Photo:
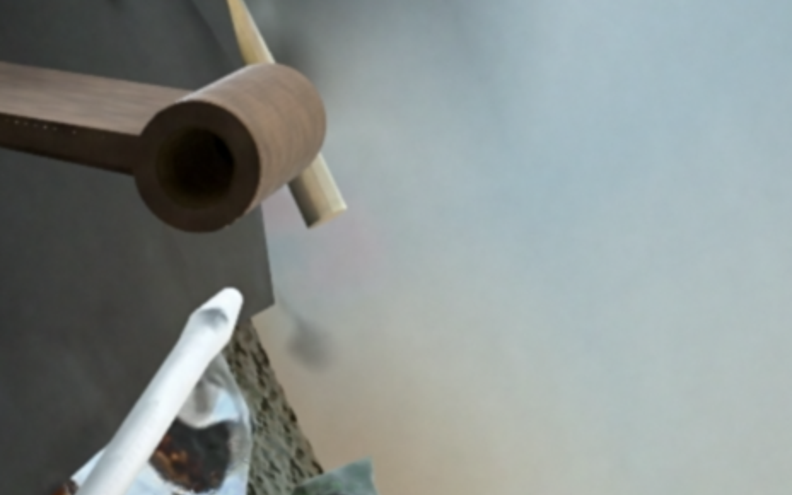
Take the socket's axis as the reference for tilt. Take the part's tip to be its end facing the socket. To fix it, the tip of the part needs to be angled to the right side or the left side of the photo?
It needs to be angled to the right side.

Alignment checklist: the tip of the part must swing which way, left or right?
right

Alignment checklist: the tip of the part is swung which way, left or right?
left

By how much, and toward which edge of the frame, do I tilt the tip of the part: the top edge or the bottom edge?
6° toward the bottom edge

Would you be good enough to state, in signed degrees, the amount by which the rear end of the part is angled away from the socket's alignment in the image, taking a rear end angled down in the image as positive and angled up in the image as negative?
+6°

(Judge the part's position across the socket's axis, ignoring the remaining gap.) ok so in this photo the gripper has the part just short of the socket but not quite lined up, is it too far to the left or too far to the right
too far to the right

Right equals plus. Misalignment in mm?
11.5 mm

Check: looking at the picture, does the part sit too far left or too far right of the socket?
Too far right

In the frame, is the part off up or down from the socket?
down

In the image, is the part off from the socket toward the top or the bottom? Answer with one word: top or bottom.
bottom

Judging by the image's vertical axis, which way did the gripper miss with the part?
Down
